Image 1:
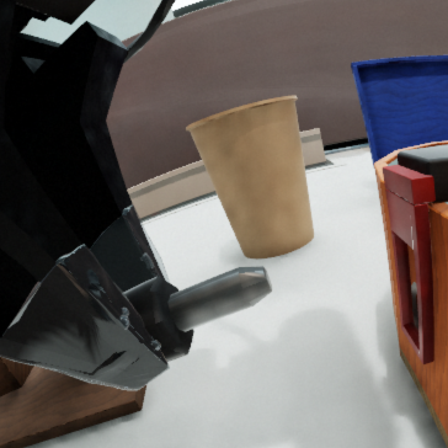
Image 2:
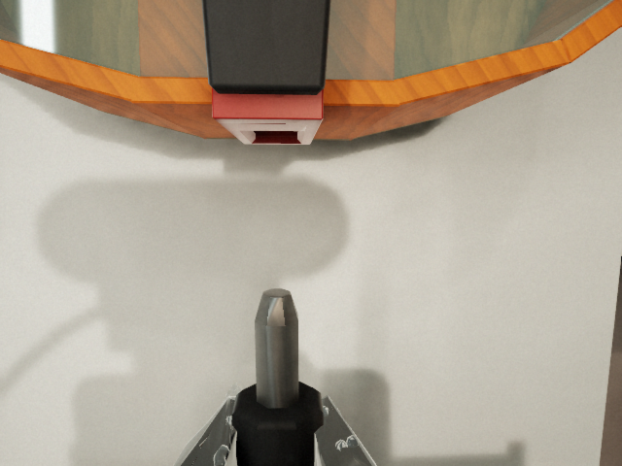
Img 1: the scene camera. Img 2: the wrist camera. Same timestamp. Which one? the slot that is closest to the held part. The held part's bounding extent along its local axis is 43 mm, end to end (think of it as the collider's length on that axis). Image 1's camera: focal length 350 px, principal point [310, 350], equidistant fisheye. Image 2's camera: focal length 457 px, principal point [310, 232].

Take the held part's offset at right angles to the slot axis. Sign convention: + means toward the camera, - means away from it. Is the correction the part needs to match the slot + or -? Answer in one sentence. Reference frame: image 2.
The correction is -.
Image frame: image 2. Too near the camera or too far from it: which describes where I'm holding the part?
Too near the camera.
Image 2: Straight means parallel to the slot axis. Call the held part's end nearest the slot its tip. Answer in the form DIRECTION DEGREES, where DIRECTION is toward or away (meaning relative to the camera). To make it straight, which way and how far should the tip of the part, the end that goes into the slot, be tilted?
away 4
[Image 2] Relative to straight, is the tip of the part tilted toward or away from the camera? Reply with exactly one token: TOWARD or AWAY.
TOWARD
